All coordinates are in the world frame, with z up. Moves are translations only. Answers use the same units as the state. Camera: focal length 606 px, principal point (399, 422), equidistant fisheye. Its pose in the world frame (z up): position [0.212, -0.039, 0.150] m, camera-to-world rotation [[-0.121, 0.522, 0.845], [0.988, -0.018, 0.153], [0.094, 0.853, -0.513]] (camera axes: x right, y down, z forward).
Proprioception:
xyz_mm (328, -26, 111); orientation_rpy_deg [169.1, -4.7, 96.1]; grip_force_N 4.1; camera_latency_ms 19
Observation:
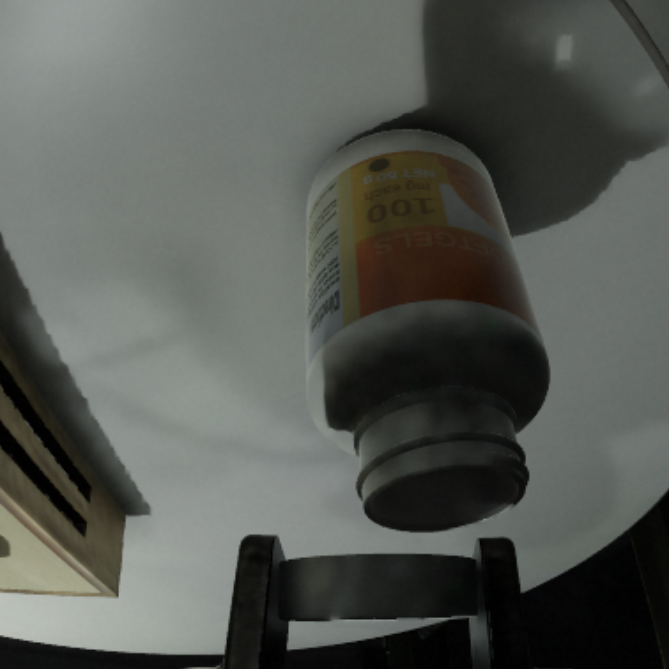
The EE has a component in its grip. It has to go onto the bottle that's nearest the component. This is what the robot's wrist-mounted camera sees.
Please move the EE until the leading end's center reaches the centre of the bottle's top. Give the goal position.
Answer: (327, -11, 98)
